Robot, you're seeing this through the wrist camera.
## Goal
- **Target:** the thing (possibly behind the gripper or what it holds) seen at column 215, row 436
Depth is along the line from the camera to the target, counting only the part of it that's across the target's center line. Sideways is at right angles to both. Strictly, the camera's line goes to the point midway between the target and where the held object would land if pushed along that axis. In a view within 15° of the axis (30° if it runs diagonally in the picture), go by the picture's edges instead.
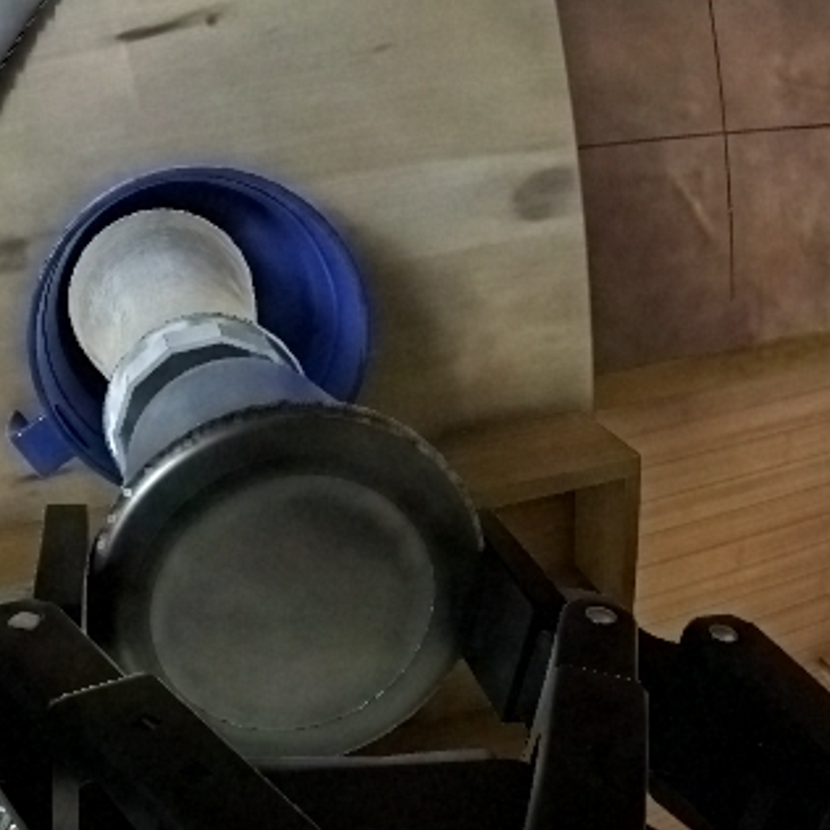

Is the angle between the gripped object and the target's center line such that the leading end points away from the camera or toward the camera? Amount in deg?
Away, 2 deg

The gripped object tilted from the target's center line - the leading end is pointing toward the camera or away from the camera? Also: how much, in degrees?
Away, 2 deg

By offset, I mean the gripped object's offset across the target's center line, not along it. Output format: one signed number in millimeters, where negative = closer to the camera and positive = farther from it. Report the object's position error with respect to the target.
7.2

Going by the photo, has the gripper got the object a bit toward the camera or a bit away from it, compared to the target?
A bit away from the camera, 7.2 mm.
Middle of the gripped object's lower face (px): (238, 466)
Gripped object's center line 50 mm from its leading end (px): (280, 572)
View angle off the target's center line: 22 deg
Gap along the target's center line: 2.9 mm
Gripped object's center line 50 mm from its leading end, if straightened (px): (283, 580)
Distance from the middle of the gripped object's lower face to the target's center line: 7.5 mm
